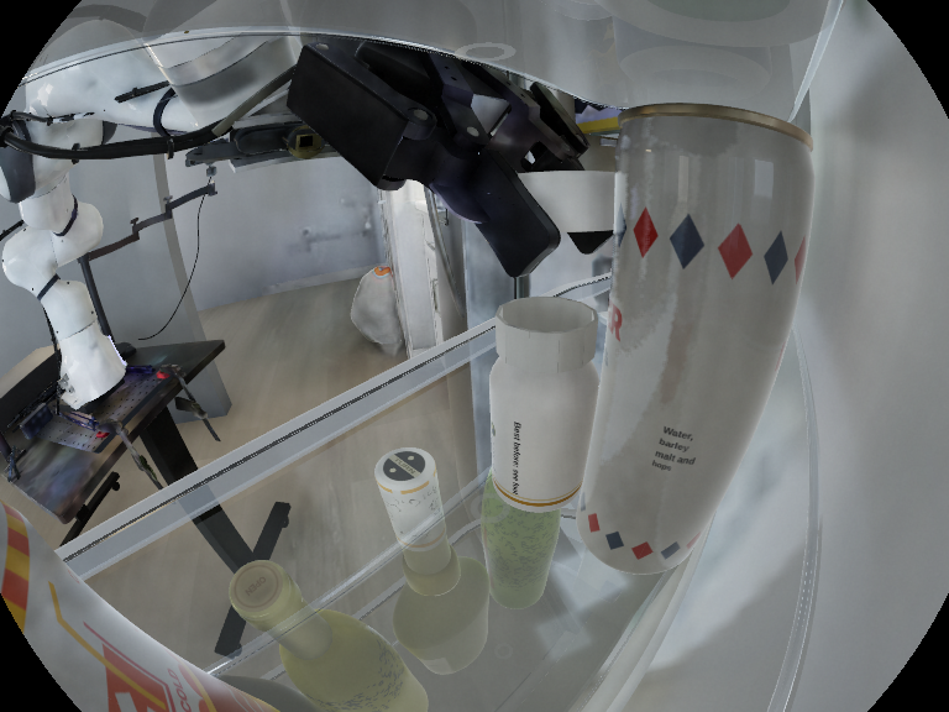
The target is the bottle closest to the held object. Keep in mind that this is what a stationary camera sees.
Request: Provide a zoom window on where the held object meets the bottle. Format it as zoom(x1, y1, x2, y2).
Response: zoom(440, 140, 670, 370)
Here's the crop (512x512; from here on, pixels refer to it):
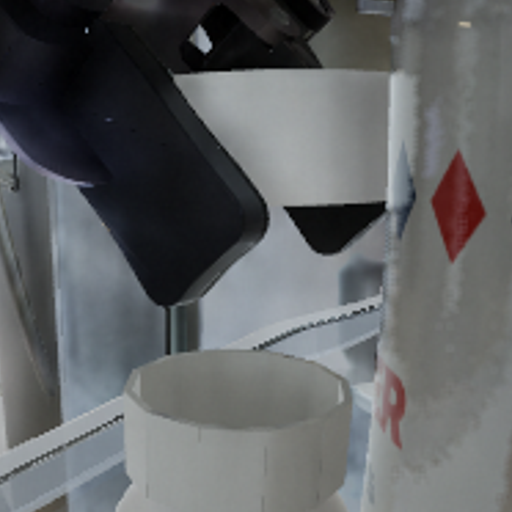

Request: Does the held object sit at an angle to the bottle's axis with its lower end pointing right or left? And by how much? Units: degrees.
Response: 3° right

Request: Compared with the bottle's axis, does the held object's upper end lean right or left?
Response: Left

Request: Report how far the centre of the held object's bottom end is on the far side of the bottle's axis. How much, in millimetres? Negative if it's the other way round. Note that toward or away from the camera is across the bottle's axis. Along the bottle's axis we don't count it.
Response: 6.5

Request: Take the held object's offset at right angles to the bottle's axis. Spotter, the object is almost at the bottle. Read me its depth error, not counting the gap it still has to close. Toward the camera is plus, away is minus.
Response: -6.5 mm

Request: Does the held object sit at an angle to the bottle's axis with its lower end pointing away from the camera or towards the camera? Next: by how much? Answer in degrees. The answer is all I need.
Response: 2° towards
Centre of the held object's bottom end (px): (277, 190)
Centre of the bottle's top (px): (239, 383)
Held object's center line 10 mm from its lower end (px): (274, 128)
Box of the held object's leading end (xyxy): [140, 178, 413, 206]
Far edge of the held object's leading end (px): (275, 178)
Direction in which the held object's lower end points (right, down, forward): [0.09, 0.90, 0.43]
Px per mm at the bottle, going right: 6.0
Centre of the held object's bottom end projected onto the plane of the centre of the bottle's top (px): (271, 371)
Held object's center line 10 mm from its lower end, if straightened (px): (277, 128)
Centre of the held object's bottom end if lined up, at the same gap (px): (242, 194)
